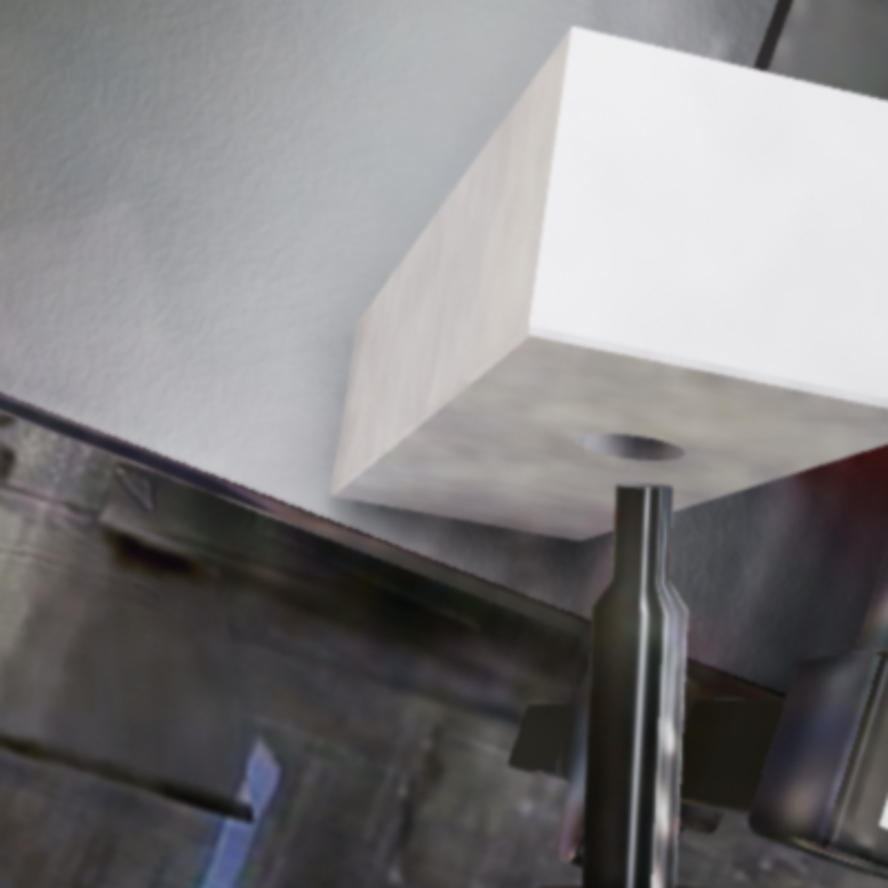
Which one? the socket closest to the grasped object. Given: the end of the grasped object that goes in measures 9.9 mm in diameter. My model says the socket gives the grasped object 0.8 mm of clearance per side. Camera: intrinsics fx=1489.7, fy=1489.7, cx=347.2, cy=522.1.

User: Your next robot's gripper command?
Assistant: Tilt the grasped object's tail end 5.1° to the left and 15.3° nearer to the camera, pivoting on its leading end. Move the grasped object 2 mm to the left. Then push it straight in.
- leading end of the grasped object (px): [644, 485]
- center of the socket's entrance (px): [629, 447]
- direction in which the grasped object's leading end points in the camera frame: [0.02, -0.99, -0.10]
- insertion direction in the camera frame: [0.15, -0.98, 0.14]
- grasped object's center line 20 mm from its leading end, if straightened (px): [619, 673]
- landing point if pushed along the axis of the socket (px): [649, 448]
